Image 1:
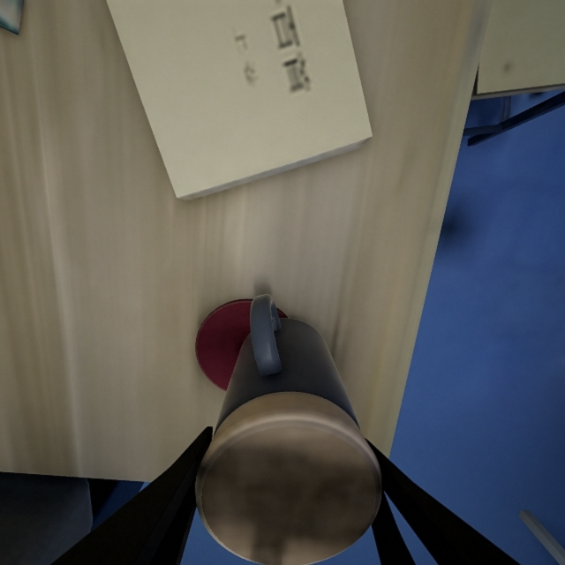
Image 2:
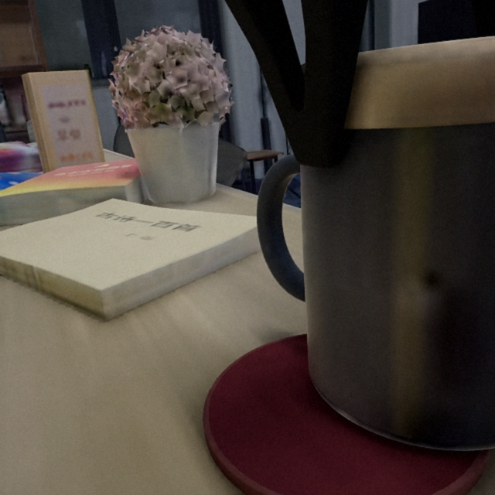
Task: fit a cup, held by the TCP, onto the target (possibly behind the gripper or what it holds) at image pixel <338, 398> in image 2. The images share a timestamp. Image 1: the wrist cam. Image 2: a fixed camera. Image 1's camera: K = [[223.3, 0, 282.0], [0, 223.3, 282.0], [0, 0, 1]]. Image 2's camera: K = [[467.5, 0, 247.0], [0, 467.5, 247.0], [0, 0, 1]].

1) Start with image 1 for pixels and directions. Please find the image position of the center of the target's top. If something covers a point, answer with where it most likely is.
(248, 351)

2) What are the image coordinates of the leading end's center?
(284, 360)

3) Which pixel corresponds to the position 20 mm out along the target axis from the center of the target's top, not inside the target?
(244, 363)

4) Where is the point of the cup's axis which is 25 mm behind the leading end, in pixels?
(285, 378)

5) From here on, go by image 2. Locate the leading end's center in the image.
(421, 370)

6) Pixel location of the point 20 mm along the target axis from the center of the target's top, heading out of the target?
(336, 346)

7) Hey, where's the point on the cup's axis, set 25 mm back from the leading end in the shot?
(423, 306)

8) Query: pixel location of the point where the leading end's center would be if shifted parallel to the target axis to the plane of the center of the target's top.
(421, 374)

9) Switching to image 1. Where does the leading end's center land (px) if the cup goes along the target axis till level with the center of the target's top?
(284, 359)

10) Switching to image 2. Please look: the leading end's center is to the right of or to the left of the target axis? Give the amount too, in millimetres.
27.9 mm right

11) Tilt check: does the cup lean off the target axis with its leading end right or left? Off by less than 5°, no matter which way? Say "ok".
ok

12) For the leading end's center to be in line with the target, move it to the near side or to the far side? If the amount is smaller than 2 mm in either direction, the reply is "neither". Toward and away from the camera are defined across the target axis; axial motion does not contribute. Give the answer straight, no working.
Near side

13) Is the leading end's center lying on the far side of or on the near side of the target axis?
Far side

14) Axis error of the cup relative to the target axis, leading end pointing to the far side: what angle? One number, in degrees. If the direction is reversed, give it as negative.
0
